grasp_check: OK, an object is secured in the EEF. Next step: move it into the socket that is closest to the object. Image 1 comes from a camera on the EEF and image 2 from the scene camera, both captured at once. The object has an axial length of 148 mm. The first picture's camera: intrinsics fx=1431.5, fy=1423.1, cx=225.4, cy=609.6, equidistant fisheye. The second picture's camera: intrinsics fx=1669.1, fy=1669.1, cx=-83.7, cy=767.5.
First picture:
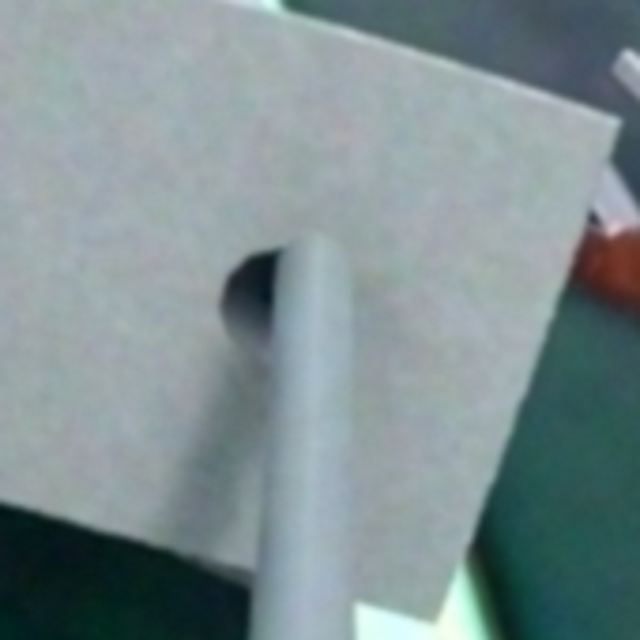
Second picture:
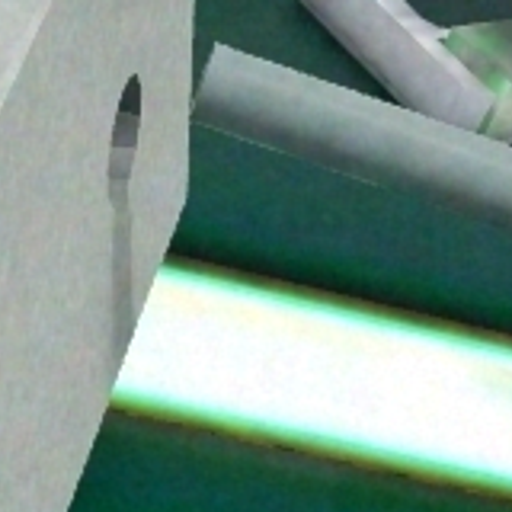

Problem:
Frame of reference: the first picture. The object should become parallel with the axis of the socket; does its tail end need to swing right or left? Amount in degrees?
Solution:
Right, 1 degree
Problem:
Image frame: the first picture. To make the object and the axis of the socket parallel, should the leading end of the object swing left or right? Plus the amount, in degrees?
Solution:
Left, 1 degree
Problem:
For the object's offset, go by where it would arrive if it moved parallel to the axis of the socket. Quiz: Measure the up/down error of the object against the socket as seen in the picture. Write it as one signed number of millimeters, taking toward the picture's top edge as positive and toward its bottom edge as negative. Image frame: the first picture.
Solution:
+5.6 mm
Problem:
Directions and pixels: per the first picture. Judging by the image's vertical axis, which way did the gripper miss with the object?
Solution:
Up
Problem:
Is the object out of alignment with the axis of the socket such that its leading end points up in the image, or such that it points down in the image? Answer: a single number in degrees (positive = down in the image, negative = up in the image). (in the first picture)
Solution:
-17
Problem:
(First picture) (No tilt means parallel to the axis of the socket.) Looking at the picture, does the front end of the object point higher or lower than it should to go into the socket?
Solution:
higher
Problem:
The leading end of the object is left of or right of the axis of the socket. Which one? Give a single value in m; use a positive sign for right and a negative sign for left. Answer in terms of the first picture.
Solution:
0.0034
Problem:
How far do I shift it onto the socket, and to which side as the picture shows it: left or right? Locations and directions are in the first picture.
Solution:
3.4 mm to the left
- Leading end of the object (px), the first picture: (314, 264)
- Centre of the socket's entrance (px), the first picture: (278, 306)
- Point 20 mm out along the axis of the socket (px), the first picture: (277, 351)
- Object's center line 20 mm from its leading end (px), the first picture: (311, 371)
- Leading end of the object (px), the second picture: (201, 81)
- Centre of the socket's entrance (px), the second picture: (124, 141)
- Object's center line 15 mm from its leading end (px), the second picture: (354, 135)
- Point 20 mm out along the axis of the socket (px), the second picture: (333, 169)
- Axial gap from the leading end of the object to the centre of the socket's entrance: 0.0069 m
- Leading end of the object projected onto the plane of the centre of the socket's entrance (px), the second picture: (129, 72)
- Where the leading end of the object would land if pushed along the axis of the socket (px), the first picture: (313, 253)
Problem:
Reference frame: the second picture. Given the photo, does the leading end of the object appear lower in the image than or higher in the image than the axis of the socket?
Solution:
Higher
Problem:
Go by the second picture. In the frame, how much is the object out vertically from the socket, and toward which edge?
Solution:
6.0 mm, toward the top edge
